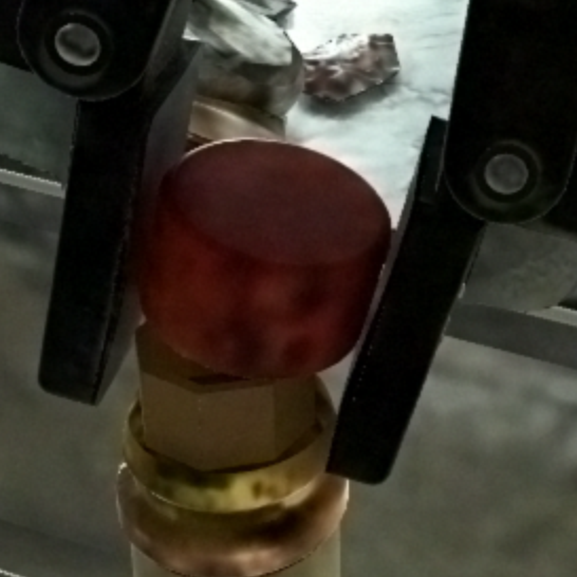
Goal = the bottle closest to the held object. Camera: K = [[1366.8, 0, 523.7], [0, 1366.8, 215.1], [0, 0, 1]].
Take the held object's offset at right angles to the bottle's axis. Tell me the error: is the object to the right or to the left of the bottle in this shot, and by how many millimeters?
To the right, 3.1 millimeters
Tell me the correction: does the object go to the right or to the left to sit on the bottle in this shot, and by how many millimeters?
To the left, 3.1 millimeters
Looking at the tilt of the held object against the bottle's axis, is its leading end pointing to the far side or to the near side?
Far side
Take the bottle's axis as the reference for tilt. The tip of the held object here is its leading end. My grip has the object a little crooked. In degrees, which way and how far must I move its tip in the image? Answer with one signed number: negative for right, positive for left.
-11.8°
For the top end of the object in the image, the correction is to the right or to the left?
left
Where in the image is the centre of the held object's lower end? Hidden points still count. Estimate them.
x=253, y=303
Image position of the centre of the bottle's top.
x=225, y=339
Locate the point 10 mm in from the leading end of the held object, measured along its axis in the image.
x=271, y=229
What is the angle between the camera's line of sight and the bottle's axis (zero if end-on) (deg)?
55.0 degrees
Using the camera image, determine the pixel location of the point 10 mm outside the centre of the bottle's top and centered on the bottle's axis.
x=221, y=260
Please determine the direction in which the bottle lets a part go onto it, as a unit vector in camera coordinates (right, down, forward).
[-0.07, 0.87, 0.50]
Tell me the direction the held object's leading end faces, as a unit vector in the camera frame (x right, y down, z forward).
[-0.29, 0.81, 0.52]
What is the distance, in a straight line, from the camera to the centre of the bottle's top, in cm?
15.2 cm
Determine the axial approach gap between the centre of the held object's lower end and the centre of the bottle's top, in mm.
3.8 mm
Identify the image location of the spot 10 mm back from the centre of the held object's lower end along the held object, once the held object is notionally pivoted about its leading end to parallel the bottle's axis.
x=250, y=223
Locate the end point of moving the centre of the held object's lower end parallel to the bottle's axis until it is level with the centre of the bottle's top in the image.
x=254, y=332
